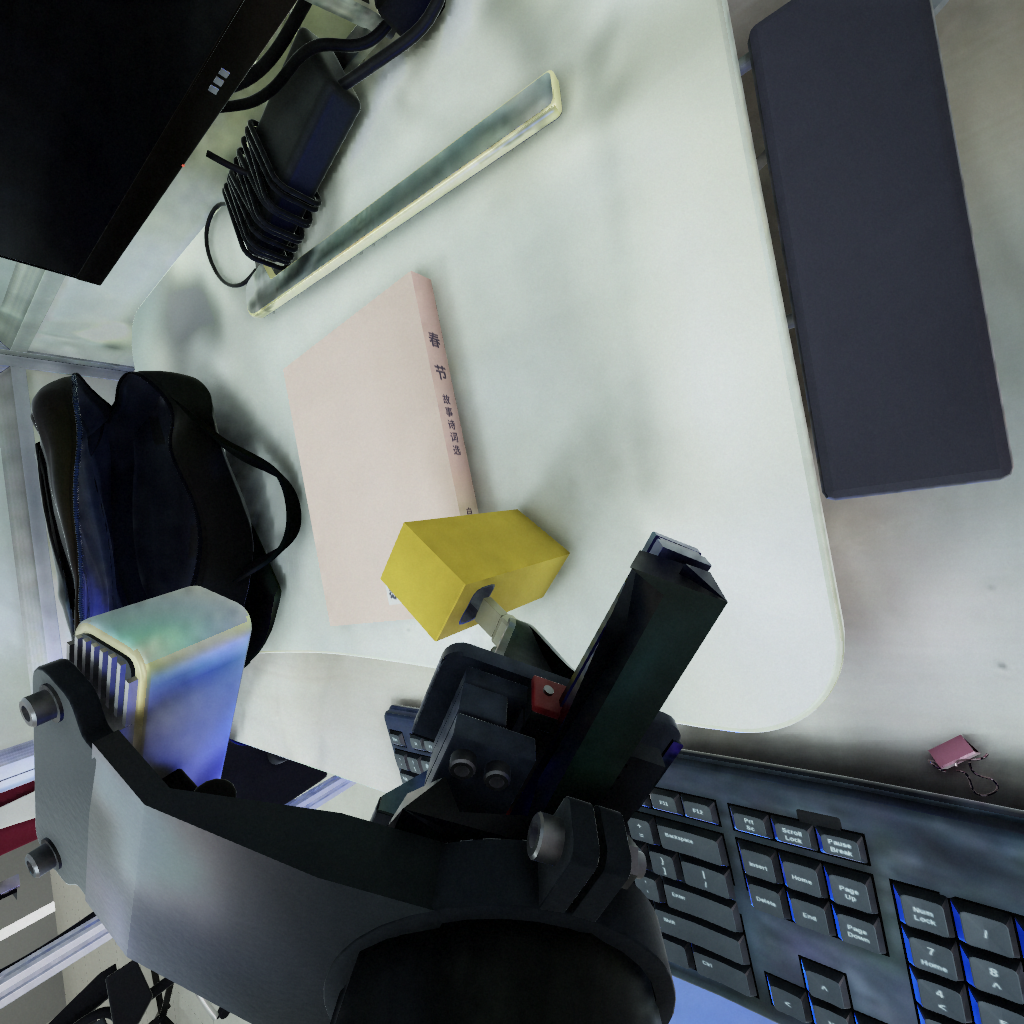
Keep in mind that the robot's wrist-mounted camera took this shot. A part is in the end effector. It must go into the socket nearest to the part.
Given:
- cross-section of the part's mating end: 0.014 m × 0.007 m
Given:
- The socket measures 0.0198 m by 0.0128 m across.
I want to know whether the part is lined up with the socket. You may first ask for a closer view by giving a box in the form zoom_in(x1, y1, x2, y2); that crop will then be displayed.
zoom_in(430, 560, 530, 660)
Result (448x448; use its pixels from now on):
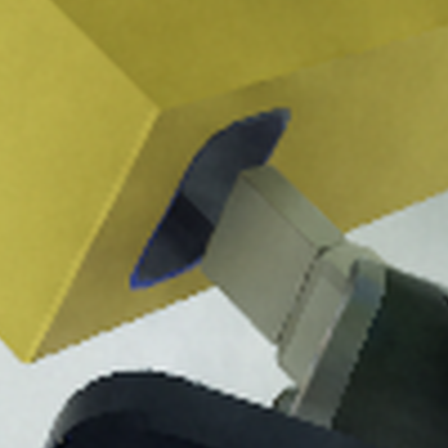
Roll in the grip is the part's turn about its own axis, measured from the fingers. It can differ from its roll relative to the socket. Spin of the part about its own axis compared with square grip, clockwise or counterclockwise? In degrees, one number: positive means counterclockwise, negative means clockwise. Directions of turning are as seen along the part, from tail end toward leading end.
1
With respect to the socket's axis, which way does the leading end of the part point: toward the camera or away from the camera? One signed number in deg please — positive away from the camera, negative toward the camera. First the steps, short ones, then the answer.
Leading end at [233, 215]
10 mm back along its center line: [299, 281]
If it were straight, that would be at [303, 285]
The difference has a component of 4.9 px toward the camera
At about 3.46 px/mm, that's 4.9 / 3.46 = 1.4 mm
Its tail end leans asin(1.4 / 10) = 8° that way, so its leading end points away from the camera
Answer: 8
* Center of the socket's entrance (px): [210, 199]
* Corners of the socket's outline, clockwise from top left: [208, 136], [293, 109], [212, 256], [126, 290]
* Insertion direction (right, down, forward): [-0.68, -0.57, 0.45]
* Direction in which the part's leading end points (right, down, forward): [-0.65, -0.50, 0.57]
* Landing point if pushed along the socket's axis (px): [214, 195]
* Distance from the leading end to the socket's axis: 0.5 mm
